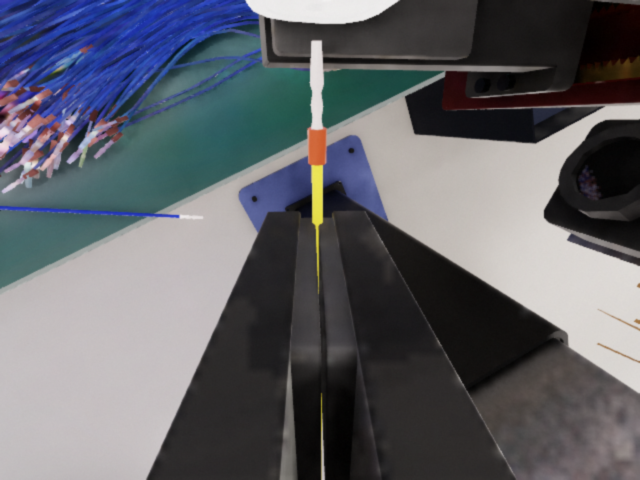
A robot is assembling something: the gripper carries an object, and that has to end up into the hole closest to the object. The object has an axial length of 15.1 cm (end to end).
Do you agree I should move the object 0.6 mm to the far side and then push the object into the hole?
Not yet. That move goes the wrong way. Swing the object's rear end 10° to the near side, pivoting on its leading end. Move the object 0.6 mm to the near side. Then push it straight in.
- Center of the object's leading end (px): (316, 40)
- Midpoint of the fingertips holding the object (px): (316, 273)
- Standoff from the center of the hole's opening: 3.5 mm
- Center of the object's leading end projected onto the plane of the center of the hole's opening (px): (316, 11)
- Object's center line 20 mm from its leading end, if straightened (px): (318, 181)
